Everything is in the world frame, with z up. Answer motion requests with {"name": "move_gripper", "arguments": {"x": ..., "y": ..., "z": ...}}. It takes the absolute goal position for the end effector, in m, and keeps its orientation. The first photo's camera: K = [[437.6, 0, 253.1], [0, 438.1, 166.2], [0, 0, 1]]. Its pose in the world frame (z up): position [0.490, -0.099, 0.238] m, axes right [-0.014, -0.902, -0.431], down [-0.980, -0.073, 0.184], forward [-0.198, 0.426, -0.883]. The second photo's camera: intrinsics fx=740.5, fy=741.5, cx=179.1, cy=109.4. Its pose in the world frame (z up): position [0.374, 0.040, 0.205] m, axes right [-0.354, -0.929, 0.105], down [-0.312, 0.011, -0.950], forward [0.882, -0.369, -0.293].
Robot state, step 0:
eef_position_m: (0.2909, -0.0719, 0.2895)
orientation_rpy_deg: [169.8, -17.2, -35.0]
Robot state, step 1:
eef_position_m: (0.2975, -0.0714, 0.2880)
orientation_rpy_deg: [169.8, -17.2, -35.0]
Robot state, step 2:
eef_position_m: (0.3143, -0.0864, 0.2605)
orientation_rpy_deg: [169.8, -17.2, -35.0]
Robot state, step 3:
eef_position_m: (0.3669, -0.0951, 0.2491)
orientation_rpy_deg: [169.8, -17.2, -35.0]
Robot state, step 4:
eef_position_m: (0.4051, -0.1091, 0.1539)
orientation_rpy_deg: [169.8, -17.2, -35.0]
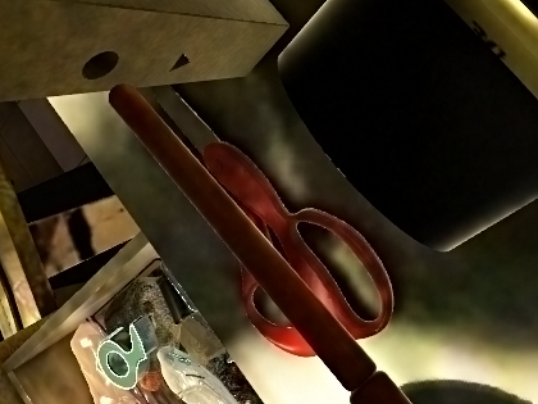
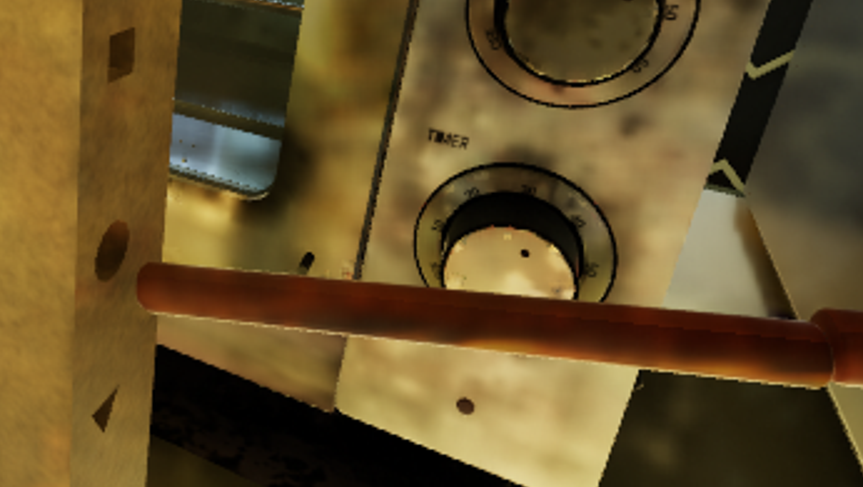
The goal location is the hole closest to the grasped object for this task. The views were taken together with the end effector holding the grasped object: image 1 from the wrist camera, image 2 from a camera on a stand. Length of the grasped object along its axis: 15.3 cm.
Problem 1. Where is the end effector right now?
(0.4051, -0.1091, 0.1539)
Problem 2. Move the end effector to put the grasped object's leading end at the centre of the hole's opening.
{"name": "move_gripper", "arguments": {"x": 0.4131, "y": -0.1056, "z": 0.1570}}
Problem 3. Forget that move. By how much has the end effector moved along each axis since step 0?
(0.1142, -0.0372, -0.1356)
